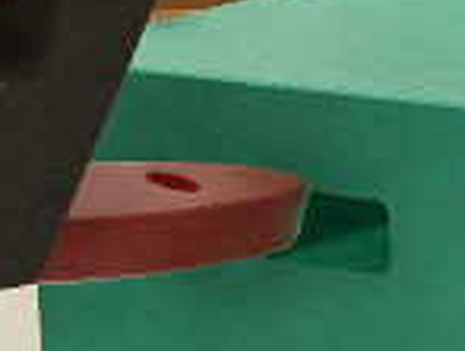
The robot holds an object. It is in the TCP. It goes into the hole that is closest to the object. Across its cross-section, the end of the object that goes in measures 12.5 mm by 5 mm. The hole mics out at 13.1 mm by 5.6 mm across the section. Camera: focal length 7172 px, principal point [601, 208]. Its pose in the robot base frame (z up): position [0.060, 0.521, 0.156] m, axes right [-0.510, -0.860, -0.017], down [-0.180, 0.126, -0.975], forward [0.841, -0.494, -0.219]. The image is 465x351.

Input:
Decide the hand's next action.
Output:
Tilt the object's tail end 8° toward the bottom of the picture and 3° further from the camera, pivoting on its leading end. Twist it 14° anticlockwise, as seen from its tail end. Shift the object 2 mm toward the bottom of the picture. Then push it straight in.
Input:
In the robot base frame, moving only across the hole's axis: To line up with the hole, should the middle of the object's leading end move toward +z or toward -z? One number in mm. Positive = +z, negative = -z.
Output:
-2
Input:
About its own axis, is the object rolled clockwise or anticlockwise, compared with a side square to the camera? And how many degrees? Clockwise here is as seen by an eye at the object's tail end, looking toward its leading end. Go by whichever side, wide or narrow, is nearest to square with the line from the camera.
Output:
22° clockwise
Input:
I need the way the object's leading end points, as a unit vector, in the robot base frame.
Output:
[0.35, -0.92, -0.14]
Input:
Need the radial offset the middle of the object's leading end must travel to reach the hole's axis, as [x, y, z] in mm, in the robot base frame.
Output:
[-0.5, -0.2, -2.2]
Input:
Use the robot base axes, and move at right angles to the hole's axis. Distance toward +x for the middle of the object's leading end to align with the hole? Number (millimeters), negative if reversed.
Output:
0
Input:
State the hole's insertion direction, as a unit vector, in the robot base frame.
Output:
[0.35, -0.94, 0.00]
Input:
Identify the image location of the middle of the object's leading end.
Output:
[294, 206]
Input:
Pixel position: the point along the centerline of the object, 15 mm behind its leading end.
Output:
[160, 214]
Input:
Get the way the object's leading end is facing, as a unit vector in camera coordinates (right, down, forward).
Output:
[0.62, -0.04, 0.78]
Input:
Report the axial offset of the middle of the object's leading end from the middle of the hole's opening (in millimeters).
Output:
3
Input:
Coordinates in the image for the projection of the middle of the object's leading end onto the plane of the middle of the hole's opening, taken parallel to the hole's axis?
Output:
[317, 200]
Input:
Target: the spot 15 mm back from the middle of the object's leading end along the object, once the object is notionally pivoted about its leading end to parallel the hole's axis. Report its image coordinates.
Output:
[159, 244]
